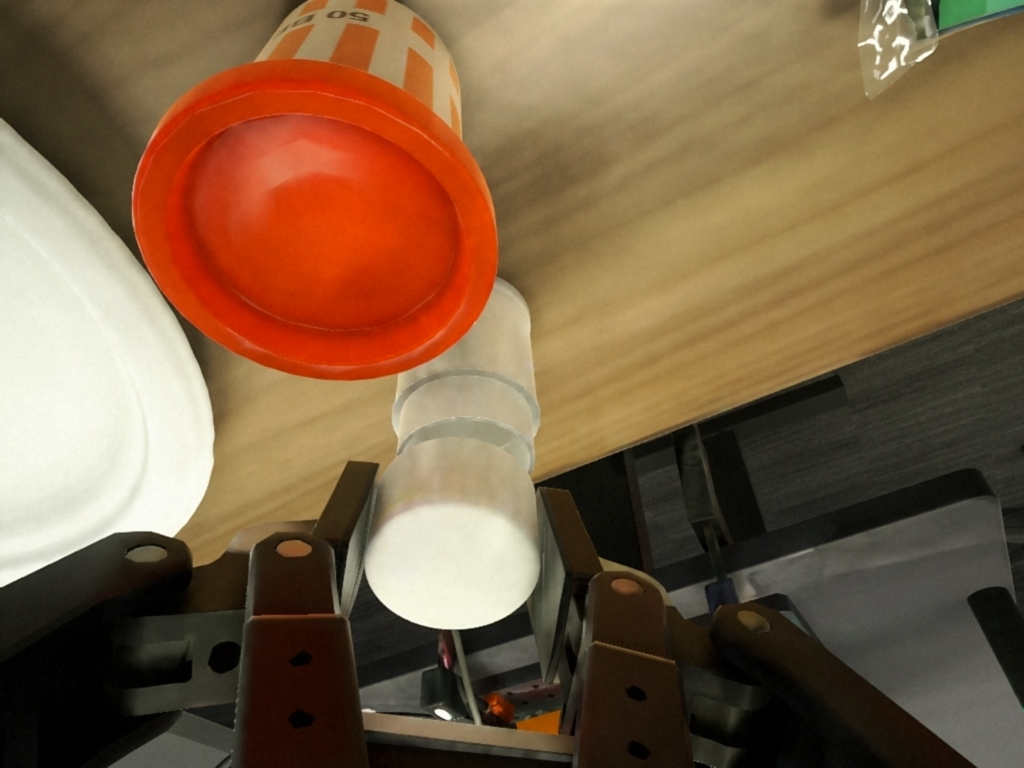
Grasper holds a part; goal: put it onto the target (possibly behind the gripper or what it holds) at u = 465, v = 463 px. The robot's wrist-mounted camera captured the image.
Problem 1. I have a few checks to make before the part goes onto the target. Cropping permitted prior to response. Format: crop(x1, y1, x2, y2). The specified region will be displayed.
crop(340, 380, 610, 650)
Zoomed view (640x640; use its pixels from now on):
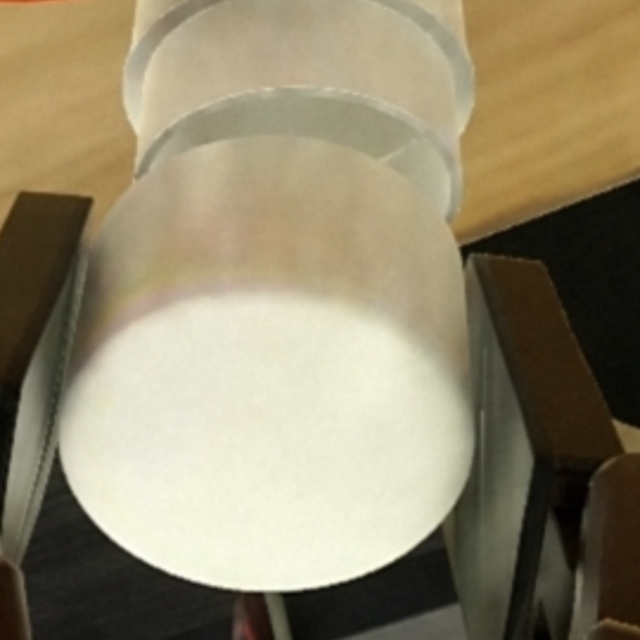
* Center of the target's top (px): [298, 198]
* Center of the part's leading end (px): [276, 288]
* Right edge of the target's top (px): [463, 200]
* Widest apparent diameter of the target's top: 329 px
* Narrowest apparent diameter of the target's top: 205 px
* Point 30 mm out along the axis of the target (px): [291, 504]
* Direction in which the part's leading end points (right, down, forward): [-0.03, -0.51, 0.86]
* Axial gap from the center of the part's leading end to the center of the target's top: 8.7 mm
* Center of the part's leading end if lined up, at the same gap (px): [296, 278]

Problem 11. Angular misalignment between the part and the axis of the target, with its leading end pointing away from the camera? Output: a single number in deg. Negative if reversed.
15

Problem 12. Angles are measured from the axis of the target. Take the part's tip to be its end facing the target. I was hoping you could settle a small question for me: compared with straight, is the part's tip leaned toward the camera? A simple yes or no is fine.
No

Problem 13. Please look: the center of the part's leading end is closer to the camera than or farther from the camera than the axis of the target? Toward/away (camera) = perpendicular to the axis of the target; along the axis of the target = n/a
Farther

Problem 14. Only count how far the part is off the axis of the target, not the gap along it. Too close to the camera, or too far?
Too far.

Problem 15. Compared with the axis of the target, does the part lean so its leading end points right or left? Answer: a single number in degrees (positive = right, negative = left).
1

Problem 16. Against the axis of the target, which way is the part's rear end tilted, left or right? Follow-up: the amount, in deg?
1° left
